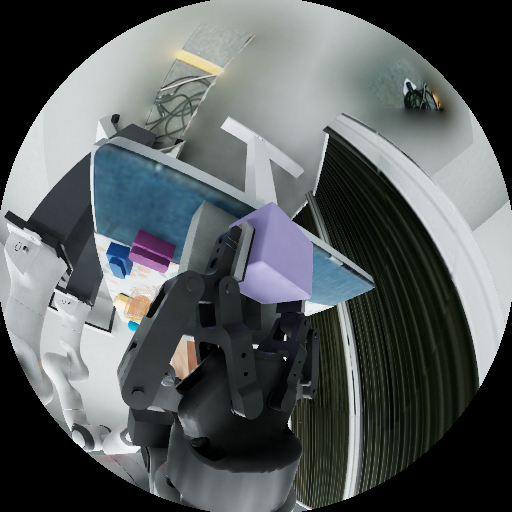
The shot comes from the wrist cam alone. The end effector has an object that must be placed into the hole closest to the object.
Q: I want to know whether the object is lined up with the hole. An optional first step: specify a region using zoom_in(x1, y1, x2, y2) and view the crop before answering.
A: zoom_in(120, 140, 320, 340)
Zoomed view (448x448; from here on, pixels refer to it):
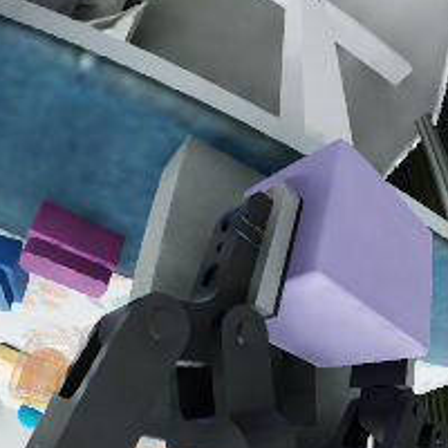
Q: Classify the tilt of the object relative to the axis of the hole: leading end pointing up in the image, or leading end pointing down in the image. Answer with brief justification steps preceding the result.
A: Leading end at (282, 283)
30 mm back along its center line: (348, 263)
If it were straight, that would be at (342, 244)
The difference has a component of 19.2 px down in the image
At about 3.22 px/mm, that's 19.2 / 3.22 = 6.0 mm
Its tail end leans asin(6.0 / 30) = 12° that way, so its leading end points up in the image
So: Up
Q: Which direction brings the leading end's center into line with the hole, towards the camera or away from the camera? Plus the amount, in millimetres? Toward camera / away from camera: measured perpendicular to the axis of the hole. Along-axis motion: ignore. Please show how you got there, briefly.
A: Leading end at (282, 283), hole at (258, 356)
Gap along the axis ≈ 21.2 mm
Pushed straight in, it lands at (249, 304)
Its miss has a component of 16.8 px away from the camera
Scale that way ≈ 1.97 px/mm
Offset = 16.8 / 1.97 = 8.5 mm
So: Towards, 8.5 mm
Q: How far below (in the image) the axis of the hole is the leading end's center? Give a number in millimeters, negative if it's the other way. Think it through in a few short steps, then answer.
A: Leading end at (282, 283), hole at (258, 356)
Gap along the axis ≈ 21.2 mm
Pushed straight in, it lands at (249, 304)
Its miss has a component of 49.6 px up in the image
Scale that way ≈ 2.59 px/mm
Offset = 49.6 / 2.59 = 19.2 mm
So: -19.2
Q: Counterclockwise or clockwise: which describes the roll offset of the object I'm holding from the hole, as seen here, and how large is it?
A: Clockwise, 6°.
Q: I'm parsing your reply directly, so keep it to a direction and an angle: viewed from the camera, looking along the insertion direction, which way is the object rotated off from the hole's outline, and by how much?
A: clockwise 6°
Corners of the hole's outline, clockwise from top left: (199, 275), (313, 318), (316, 428), (184, 405)
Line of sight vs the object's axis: 45°
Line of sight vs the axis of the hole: 39°
